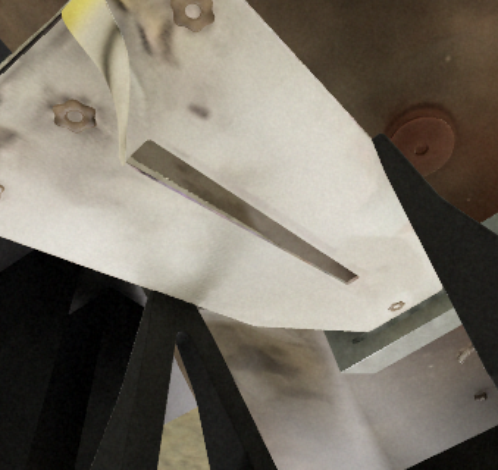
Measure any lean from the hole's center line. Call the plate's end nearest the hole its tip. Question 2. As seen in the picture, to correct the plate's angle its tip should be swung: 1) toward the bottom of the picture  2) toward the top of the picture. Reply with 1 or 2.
2
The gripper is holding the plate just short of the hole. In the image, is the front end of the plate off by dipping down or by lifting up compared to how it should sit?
down
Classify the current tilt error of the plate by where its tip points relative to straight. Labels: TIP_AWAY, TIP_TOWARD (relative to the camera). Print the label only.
TIP_TOWARD
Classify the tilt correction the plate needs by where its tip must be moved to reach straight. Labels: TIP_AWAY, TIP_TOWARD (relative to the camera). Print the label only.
TIP_AWAY
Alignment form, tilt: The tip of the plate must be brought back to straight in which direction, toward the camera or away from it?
The tip must be brought back 6° away from the camera.
